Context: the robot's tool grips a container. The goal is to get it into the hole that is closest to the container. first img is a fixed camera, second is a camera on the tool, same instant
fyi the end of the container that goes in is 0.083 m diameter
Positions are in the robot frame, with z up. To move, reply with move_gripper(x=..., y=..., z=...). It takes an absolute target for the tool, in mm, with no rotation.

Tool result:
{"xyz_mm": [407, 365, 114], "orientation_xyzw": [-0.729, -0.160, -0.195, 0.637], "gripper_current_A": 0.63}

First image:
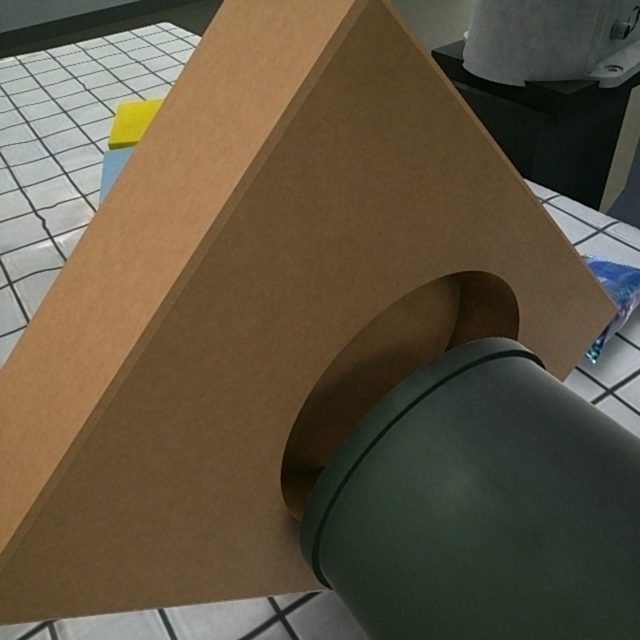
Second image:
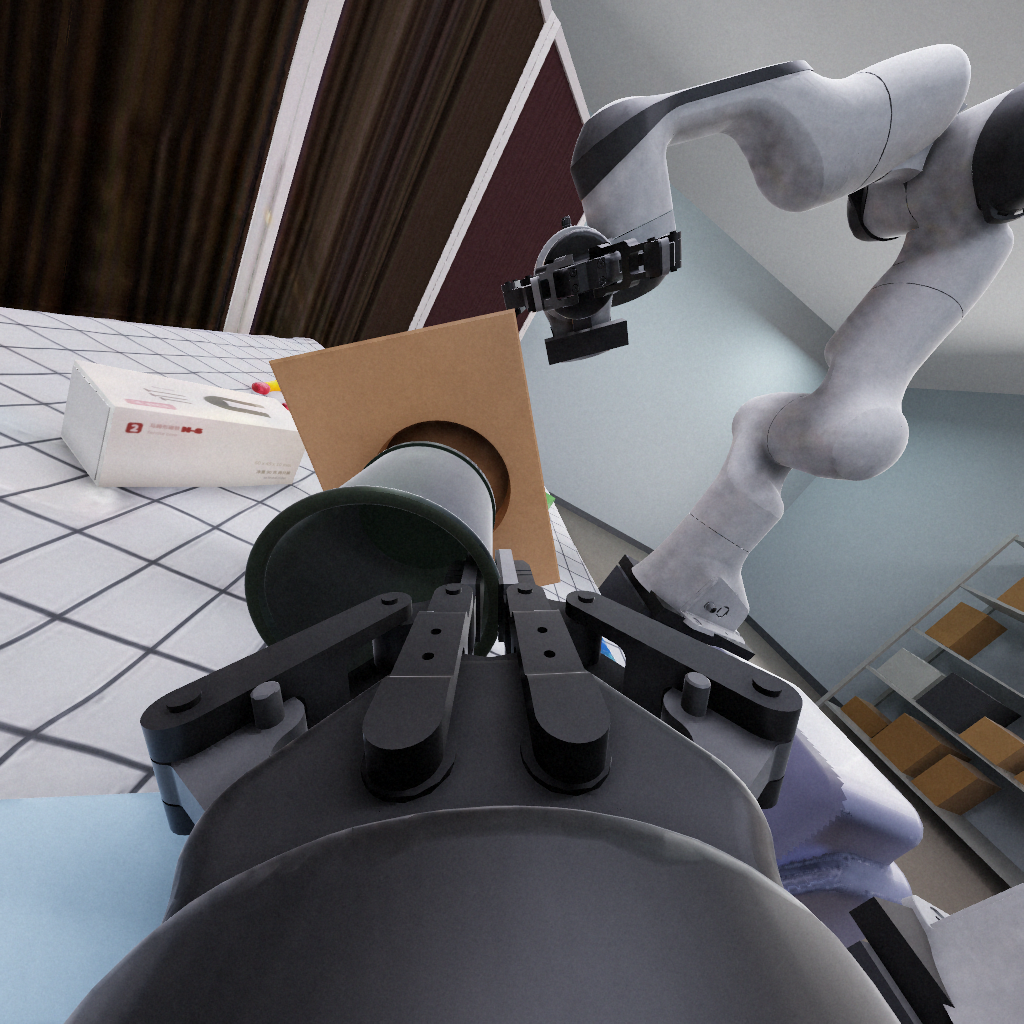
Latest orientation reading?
[-0.729, -0.160, -0.195, 0.637]
